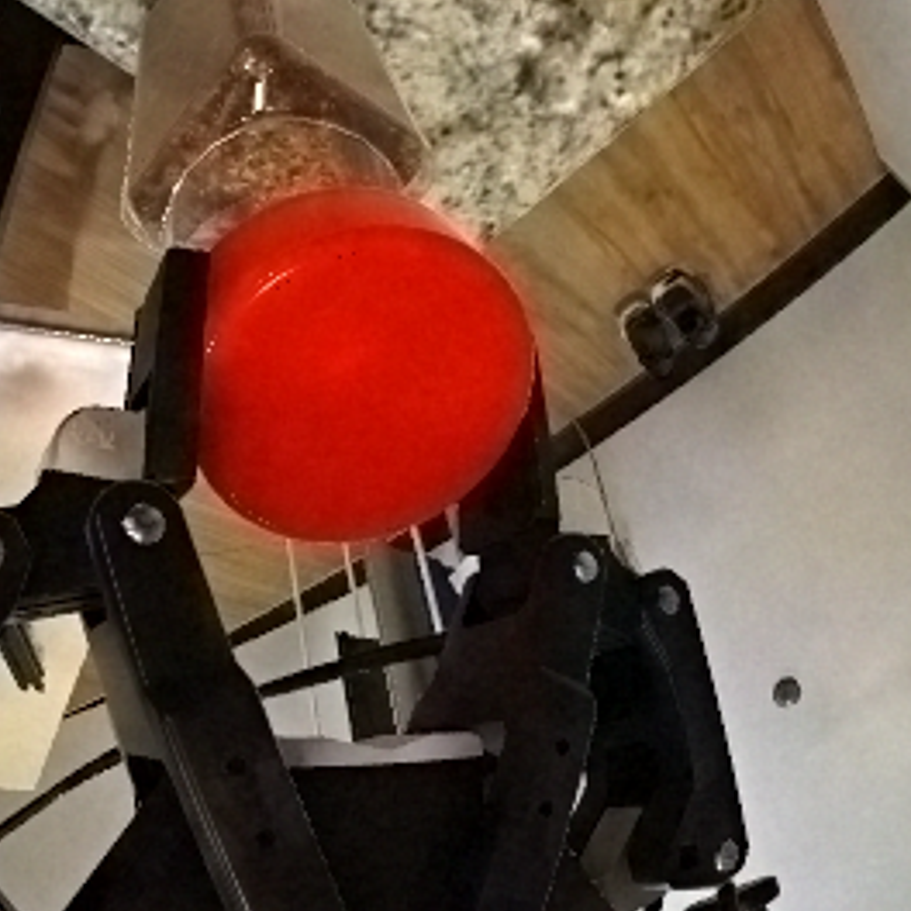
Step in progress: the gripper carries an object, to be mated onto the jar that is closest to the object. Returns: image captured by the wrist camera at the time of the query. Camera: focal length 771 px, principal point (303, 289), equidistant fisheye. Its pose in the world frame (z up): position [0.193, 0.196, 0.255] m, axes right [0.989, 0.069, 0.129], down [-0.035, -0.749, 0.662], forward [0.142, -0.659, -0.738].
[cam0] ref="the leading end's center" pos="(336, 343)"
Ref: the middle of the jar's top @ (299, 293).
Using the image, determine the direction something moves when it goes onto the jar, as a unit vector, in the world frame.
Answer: [0.00, 0.00, -1.00]
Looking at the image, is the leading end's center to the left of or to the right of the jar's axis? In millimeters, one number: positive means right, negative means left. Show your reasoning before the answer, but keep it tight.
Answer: Leading end at (336, 343), jar at (299, 293)
Gap along the axis ≈ 18.6 mm
Pushed straight on, it lands at (320, 274)
Its miss has a component of 24.8 px right
Scale that way ≈ 5.19 px/mm
Offset = 24.8 / 5.19 = 4.8 mm
Answer: 4.8
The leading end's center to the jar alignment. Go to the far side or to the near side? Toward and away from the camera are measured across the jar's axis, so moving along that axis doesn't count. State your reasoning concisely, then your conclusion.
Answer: Leading end at (336, 343), jar at (299, 293)
Gap along the axis ≈ 18.6 mm
Pushed straight on, it lands at (320, 274)
Its miss has a component of 13.9 px to the near side
Scale that way ≈ 3.85 px/mm
Offset = 13.9 / 3.85 = 3.6 mm
Answer: Far side
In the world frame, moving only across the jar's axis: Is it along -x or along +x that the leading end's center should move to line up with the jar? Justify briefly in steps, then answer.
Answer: Move right ≈ -4.8 mm, along [0.97, 0.22, 0.00]
Move to the far side ≈ 3.6 mm, along [0.22, -0.97, 0.00]
x: -4.8 × 0.97 + 3.6 × 0.22 = -3.9 mm
Answer: -x
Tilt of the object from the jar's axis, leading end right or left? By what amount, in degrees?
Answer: Left, 9°
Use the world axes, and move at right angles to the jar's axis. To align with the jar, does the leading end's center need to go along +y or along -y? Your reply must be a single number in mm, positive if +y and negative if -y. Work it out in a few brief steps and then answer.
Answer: Move right ≈ -4.8 mm, along [0.97, 0.22, 0.00]
Move to the far side ≈ 3.6 mm, along [0.22, -0.97, 0.00]
y: -4.8 × 0.22 + 3.6 × -0.97 = -4.5 mm
Answer: -4.5
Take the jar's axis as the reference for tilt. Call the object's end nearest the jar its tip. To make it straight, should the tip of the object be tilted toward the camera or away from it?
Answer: The tip should be tilted 18° toward the camera.
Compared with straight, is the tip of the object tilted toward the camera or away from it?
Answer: The tip is tilted 18° away from the camera.
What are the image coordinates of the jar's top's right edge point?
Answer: (426, 266)
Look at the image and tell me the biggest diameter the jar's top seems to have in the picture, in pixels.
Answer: 260 px
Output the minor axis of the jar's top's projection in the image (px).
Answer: 192 px
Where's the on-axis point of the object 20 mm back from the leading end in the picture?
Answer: (370, 400)
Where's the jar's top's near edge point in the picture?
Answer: (276, 187)
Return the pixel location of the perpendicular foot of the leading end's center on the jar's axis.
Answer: (312, 362)
